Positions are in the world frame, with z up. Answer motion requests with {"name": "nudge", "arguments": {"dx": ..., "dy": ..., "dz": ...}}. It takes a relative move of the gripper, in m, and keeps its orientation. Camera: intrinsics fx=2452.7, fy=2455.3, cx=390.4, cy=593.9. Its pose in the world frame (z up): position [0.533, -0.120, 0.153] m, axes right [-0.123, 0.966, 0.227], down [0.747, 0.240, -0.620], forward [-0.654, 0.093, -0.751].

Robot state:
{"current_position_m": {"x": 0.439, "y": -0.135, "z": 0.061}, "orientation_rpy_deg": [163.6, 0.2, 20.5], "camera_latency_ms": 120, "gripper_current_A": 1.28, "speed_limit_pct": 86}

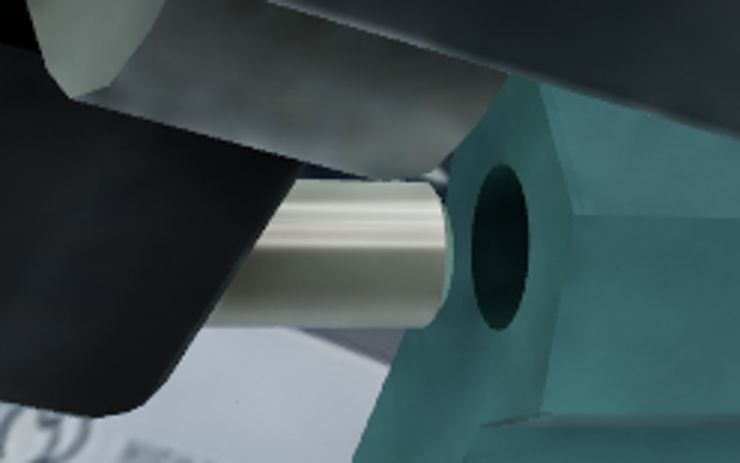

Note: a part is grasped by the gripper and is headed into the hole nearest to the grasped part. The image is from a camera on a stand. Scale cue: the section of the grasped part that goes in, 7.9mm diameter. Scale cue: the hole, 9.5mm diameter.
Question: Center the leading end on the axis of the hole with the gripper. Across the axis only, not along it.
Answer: {"name": "nudge", "arguments": {"dx": -0.003, "dy": -0.001, "dz": -0.002}}
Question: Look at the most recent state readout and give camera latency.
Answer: 120 ms
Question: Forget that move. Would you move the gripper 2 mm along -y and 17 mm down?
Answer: {"name": "nudge", "arguments": {"dx": 0.000, "dy": -0.002, "dz": -0.017}}
